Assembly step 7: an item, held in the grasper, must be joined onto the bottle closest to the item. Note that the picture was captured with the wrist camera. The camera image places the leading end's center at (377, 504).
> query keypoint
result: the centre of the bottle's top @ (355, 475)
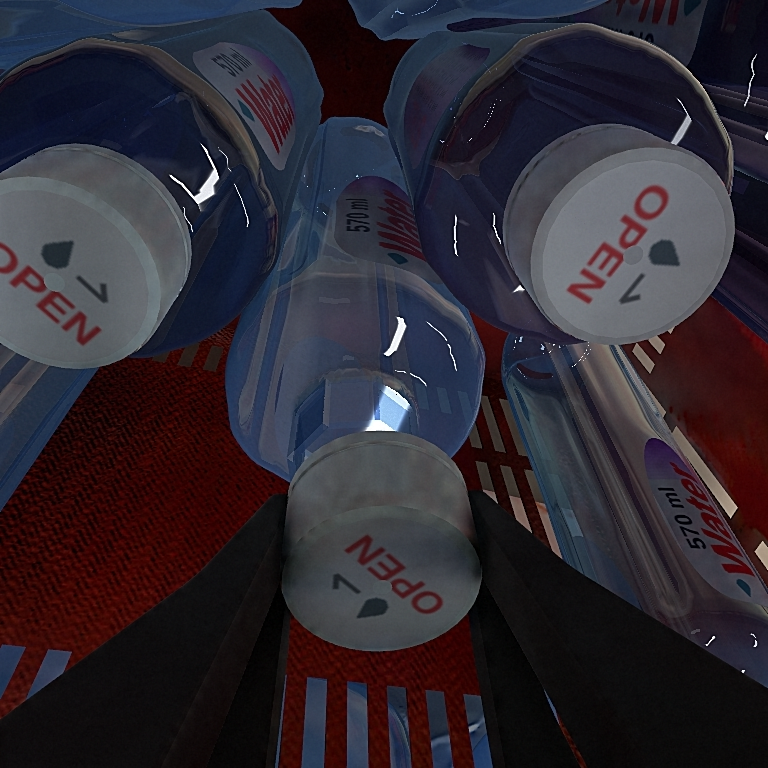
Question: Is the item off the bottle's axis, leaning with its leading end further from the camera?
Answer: yes
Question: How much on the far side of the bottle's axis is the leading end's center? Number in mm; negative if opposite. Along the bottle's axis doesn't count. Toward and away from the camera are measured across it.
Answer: 0
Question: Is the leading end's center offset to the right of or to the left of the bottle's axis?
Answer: right
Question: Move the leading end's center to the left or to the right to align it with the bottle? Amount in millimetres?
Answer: left, 4 mm
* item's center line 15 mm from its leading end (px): (381, 565)
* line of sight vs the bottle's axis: 39.3°
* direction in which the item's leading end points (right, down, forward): [-0.05, -0.48, 0.87]
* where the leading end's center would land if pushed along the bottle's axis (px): (376, 476)
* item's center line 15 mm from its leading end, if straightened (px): (380, 568)
